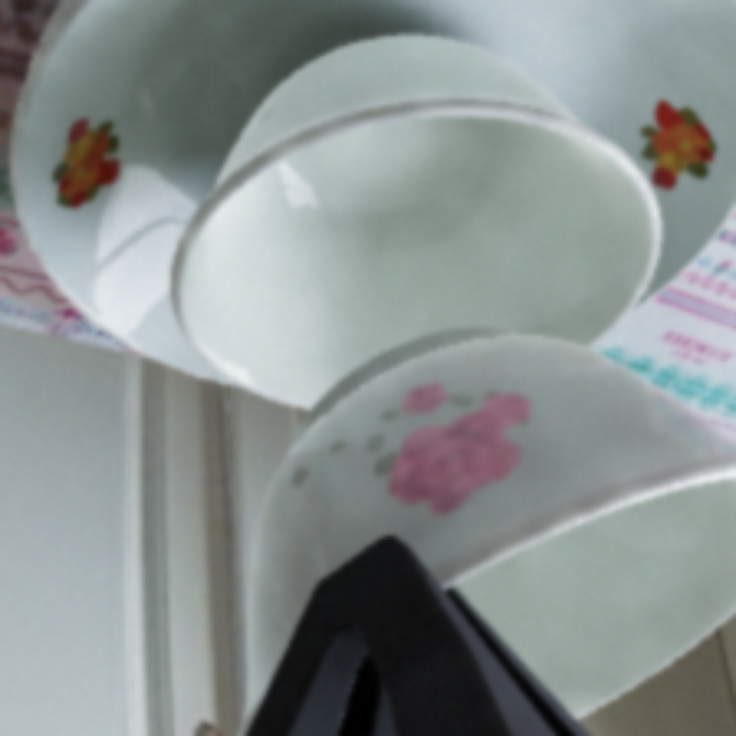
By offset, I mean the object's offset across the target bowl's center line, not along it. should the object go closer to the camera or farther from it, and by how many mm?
farther from the camera, 5.1 mm
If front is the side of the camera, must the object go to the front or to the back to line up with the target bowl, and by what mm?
To the back, 5.1 mm.
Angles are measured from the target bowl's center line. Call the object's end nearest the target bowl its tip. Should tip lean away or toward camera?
toward
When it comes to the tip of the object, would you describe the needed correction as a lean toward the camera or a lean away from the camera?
Toward
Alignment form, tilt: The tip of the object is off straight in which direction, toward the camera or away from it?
The tip is off straight by 3° away from the camera.
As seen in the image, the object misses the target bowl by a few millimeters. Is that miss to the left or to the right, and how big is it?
To the left, 5.0 mm
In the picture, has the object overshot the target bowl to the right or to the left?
It has overshot to the left.
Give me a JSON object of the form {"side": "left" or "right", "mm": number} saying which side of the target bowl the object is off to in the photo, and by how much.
{"side": "left", "mm": 5.0}
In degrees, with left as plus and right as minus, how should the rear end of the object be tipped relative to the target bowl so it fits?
+16°
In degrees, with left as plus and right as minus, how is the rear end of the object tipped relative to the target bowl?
-16°
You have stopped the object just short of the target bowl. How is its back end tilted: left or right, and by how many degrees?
Right, 16°
